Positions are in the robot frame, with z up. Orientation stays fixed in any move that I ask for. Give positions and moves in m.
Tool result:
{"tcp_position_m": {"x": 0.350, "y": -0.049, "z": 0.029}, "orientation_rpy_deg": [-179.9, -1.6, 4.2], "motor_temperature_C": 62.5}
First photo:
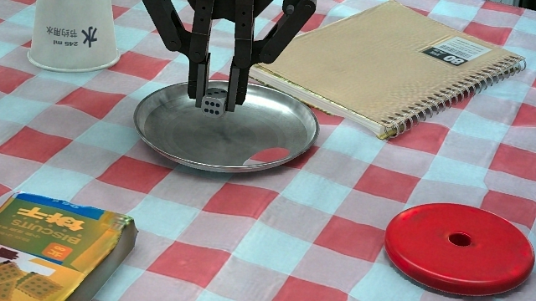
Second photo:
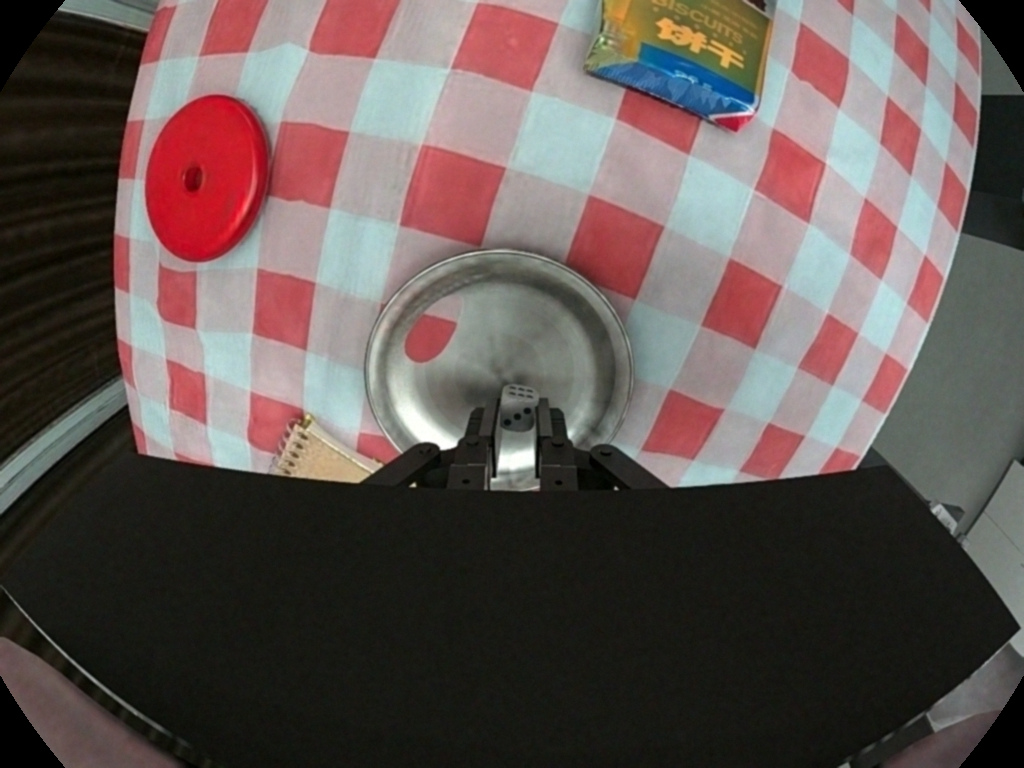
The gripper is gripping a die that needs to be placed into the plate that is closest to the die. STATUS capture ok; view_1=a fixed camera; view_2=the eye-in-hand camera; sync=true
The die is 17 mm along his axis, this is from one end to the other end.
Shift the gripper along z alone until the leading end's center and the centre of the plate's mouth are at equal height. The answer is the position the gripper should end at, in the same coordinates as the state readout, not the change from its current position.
{"x": 0.350, "y": -0.049, "z": 0.026}
